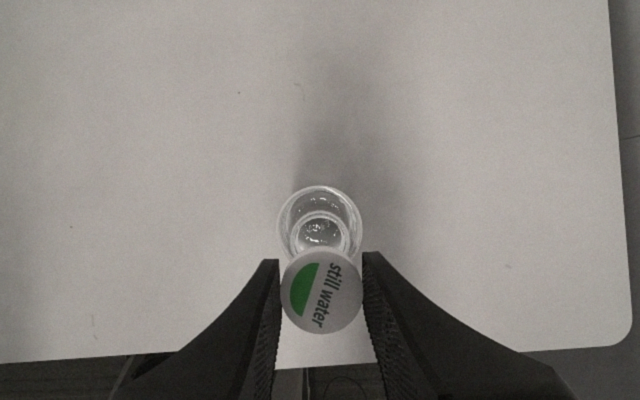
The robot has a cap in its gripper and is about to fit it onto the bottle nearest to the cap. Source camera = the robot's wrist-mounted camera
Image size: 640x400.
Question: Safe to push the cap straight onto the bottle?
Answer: No. Move the cap 15.4 mm toward the top of the picture. Then push it straight on.
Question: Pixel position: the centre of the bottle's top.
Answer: x=320, y=242
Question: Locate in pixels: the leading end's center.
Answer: x=321, y=284
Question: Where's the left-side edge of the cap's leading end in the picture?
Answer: x=282, y=284
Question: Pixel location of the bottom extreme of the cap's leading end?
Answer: x=321, y=323
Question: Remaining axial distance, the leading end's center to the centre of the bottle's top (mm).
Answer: Hard to tell from nearly end-on: roughly 1 to 16 mm. A look from the side would help.
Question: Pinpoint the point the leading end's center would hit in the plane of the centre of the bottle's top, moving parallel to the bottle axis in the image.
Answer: x=321, y=277
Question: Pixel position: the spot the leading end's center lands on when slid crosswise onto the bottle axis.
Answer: x=320, y=246
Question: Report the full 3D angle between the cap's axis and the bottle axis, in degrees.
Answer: 1.4°
